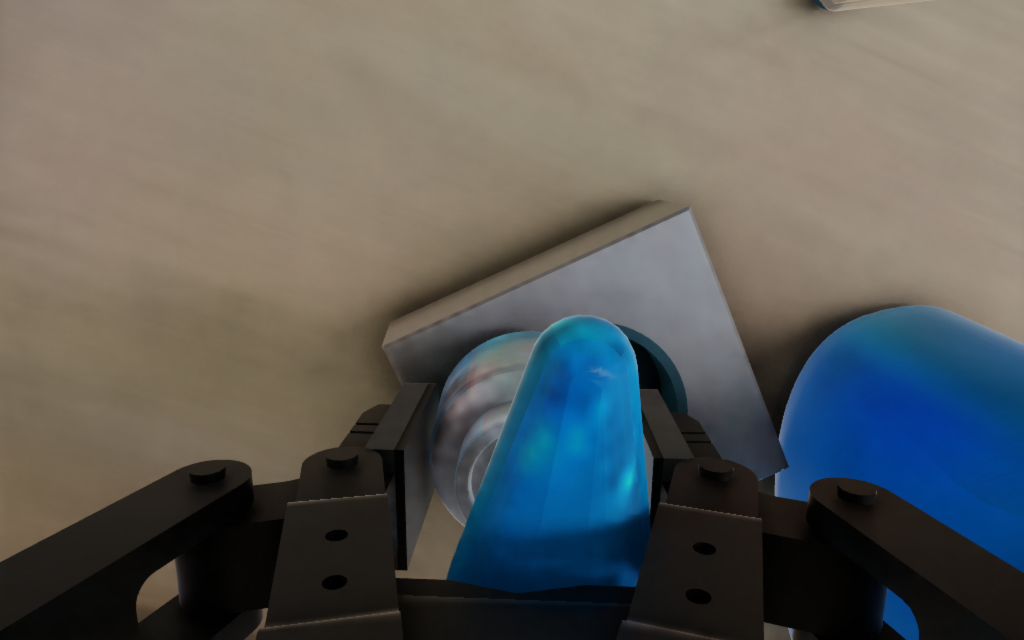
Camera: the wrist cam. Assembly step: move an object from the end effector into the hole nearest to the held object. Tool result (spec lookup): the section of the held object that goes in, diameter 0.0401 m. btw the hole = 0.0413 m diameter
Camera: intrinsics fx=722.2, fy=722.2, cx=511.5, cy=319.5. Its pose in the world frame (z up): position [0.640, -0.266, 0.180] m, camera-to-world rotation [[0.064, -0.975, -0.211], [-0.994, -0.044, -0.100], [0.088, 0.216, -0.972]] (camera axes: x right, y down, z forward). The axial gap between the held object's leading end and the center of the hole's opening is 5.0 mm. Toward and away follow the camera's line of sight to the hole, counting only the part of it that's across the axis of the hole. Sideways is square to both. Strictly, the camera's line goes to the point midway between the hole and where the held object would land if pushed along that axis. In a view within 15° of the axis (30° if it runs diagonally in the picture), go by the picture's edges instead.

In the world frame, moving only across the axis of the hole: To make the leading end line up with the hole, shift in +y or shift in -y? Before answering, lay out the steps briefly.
Move right ≈ 12.4 mm, along [0.45, -0.89, 0.00]
Move away from the camera ≈ 8.0 mm, along [-0.89, -0.45, 0.00]
y: 12.4 × -0.89 + 8.0 × -0.45 = -14.6 mm
So: -y
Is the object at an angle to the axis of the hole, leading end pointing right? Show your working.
Leading end at (529, 418)
50 mm back along its center line: (524, 541)
If it were straight, that would be at (566, 532)
The difference has a component of 41.8 px left
At about 6.53 px/mm, that's 41.8 / 6.53 = 6.4 mm
Its rear end leans asin(6.4 / 50) = 7° that way, so its leading end points right
So: yes
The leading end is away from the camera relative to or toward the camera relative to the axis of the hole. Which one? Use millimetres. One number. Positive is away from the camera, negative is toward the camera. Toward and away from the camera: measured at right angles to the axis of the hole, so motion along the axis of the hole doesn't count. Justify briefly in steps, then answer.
Leading end at (529, 418), hole at (589, 419)
Gap along the axis ≈ 5.0 mm
Pushed straight in, it lands at (526, 410)
Its miss has a component of 33.0 px toward the camera
Scale that way ≈ 4.11 px/mm
Offset = 33.0 / 4.11 = 8.0 mm
So: -8.0
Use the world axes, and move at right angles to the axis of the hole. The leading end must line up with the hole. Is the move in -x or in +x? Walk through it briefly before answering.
Move right ≈ 12.4 mm, along [0.45, -0.89, 0.00]
Move away from the camera ≈ 8.0 mm, along [-0.89, -0.45, 0.00]
x: 12.4 × 0.45 + 8.0 × -0.89 = -1.5 mm
So: -x
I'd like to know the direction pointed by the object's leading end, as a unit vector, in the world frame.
[0.03, -0.13, -0.99]
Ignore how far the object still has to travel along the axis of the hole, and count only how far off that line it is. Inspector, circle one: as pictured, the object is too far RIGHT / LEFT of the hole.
Left
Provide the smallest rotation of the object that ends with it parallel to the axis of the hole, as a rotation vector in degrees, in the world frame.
[7, 2, 0]
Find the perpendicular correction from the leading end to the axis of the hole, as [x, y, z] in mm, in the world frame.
[-1.6, -14.7, 0.0]
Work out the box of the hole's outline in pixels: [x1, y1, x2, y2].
[500, 331, 677, 502]
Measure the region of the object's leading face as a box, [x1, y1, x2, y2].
[439, 331, 620, 500]
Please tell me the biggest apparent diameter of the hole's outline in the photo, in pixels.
180 px
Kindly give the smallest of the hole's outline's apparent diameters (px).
167 px
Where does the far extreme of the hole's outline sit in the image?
(622, 494)
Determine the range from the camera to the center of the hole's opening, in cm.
16.8 cm
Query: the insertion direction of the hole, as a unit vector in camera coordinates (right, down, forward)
[-0.09, -0.22, 0.97]
